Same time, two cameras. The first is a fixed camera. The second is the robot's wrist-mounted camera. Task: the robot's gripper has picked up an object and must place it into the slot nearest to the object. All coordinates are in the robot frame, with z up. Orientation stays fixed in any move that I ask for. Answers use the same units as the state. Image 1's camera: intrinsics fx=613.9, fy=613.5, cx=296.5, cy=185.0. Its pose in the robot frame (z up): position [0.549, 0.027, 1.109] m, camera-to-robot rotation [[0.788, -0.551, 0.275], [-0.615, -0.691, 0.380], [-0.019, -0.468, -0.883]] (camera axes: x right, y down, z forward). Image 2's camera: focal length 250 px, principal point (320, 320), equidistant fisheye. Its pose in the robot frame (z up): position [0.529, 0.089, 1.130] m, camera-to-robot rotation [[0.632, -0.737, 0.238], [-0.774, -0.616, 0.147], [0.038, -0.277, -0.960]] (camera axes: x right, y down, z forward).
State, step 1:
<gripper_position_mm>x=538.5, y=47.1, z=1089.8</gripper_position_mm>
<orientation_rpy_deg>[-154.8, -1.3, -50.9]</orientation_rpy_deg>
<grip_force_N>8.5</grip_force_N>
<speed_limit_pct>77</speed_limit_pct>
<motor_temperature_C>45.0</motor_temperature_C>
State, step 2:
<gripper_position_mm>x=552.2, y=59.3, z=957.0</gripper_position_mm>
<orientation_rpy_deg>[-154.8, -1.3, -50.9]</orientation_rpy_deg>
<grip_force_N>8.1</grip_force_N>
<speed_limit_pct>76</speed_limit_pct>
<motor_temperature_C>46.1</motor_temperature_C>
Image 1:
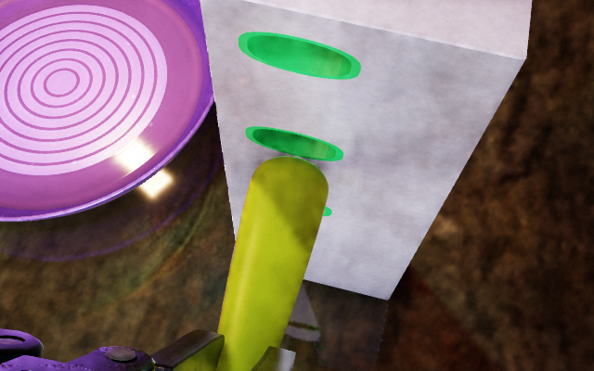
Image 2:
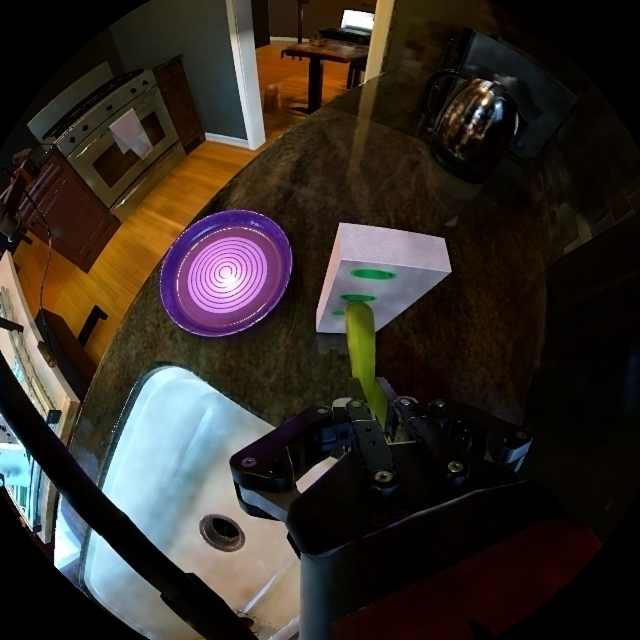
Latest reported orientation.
[-154.8, -1.3, -50.9]
